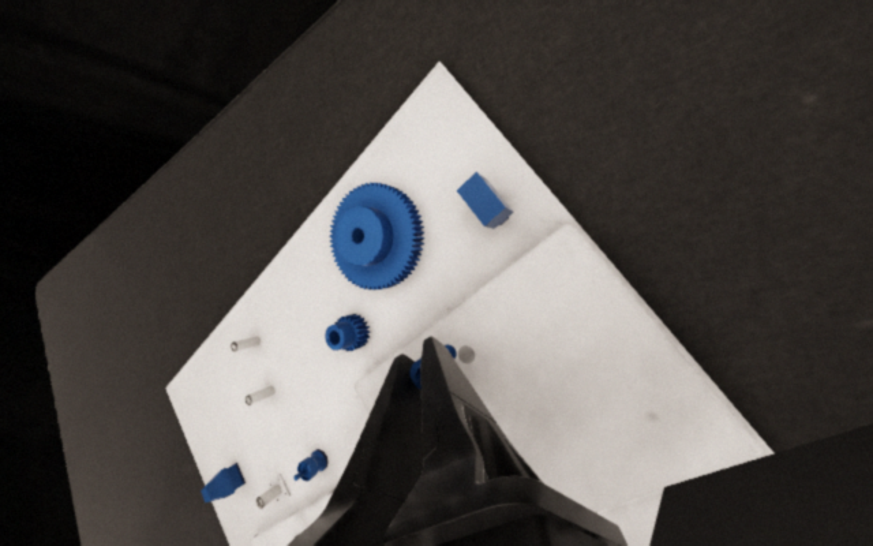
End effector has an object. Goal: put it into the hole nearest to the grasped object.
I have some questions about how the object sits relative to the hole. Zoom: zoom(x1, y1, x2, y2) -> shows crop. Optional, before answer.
zoom(370, 270, 510, 410)
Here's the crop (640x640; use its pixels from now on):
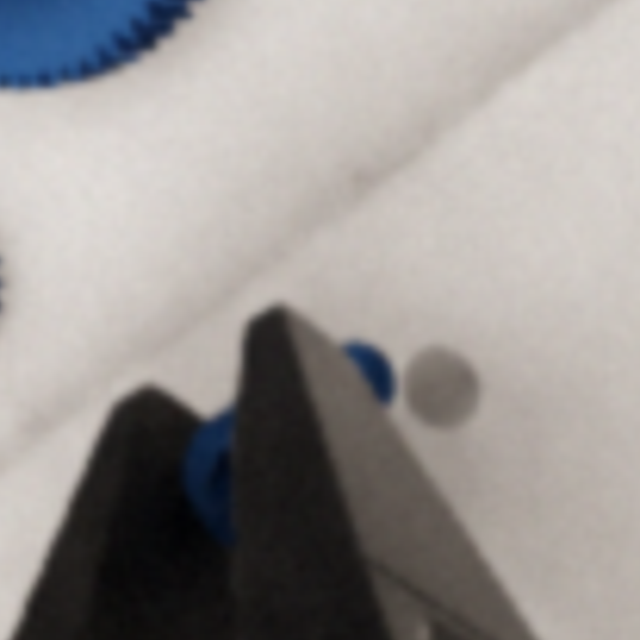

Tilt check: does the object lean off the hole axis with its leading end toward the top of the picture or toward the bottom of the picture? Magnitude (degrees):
Can't tell exactly from this view: probably between 27.0 degrees up and 16.0 degrees down. A closer look or another angle would help.

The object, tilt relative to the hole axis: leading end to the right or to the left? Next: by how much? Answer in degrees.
Unclear from this view: probably between 18.0 degrees left and 25.0 degrees right. I'd look again from closer, or from another side.

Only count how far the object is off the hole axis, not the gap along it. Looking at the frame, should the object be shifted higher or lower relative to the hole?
Lower

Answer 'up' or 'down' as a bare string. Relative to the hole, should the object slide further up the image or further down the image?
down

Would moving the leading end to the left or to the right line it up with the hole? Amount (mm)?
5.5 mm right

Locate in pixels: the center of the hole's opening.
(440, 388)

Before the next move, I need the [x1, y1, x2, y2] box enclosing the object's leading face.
[324, 339, 397, 416]

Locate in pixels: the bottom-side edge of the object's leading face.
(360, 416)

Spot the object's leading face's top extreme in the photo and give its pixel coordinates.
(359, 339)

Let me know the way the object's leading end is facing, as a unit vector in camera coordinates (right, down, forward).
[0.39, -0.10, 0.92]

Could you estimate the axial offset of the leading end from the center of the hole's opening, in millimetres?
9.1

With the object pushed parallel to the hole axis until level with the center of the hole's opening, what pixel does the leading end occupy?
(393, 355)
